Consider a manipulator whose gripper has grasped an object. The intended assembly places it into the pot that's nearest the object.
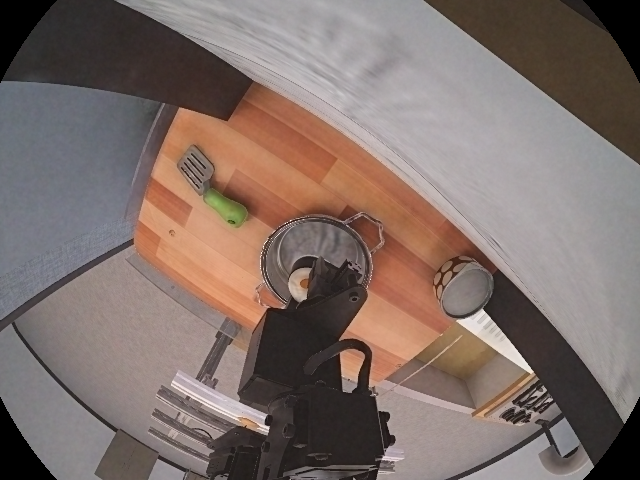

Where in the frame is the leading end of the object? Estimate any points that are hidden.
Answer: [314, 272]
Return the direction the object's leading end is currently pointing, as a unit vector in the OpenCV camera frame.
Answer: [0.07, -0.39, 0.92]
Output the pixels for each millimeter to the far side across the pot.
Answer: 1.0
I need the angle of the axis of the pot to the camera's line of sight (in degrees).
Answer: 30°
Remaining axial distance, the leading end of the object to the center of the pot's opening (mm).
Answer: 2 mm
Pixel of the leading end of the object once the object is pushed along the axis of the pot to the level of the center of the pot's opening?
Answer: [314, 271]
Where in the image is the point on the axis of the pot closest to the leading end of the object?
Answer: [314, 272]
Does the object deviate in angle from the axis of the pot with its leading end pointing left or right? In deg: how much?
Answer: 0°
